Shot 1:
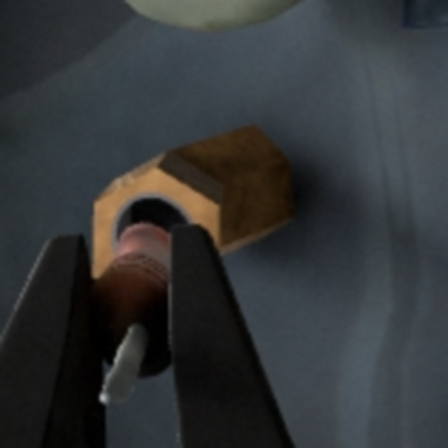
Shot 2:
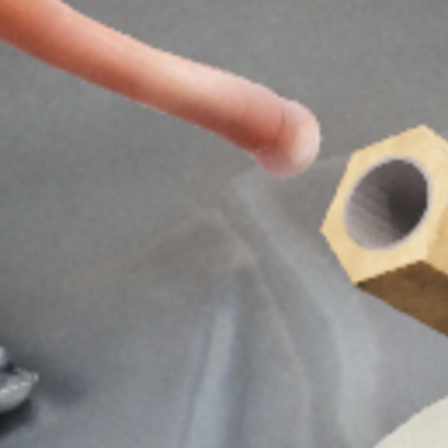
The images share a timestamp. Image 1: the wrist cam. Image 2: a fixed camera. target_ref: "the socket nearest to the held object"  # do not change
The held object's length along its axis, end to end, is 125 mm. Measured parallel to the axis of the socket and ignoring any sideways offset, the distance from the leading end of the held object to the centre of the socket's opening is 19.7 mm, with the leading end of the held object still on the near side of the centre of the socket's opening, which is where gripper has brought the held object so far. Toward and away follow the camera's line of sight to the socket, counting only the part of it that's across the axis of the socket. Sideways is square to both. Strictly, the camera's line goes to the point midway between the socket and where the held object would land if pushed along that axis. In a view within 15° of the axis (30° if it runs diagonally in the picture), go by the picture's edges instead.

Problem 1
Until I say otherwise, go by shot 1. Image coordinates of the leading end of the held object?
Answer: (149, 259)
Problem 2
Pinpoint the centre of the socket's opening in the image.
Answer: (156, 241)
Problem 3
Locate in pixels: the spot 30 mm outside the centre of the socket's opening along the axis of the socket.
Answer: (144, 268)
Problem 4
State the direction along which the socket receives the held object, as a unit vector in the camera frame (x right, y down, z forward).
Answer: [0.08, 0.09, 0.99]
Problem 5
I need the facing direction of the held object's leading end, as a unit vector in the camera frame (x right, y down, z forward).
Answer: [0.04, 0.18, 0.98]
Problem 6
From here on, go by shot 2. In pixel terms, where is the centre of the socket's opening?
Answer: (387, 204)
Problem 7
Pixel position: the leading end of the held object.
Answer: (294, 145)
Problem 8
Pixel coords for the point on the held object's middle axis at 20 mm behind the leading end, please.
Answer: (185, 90)
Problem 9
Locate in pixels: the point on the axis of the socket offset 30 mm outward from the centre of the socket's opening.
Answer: (241, 112)
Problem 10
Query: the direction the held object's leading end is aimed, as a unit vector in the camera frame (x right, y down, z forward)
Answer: [0.57, 0.20, 0.80]
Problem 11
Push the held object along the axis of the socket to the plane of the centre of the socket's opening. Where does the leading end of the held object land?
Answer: (386, 203)
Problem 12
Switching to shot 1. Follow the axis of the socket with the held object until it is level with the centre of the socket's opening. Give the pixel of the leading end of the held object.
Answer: (156, 242)
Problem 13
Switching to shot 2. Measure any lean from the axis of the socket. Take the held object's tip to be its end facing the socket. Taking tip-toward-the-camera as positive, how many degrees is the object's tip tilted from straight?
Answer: -3.7 degrees
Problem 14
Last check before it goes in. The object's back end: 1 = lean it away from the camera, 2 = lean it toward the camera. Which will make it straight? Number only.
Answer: 1
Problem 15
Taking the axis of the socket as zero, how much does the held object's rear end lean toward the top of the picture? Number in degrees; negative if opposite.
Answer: -4.0
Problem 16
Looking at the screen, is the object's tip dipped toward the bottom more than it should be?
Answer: No
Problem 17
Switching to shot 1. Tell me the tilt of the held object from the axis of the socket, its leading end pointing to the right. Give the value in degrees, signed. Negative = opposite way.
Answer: -2.7
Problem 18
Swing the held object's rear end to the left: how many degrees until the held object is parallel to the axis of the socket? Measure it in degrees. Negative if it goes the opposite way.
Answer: +2.7
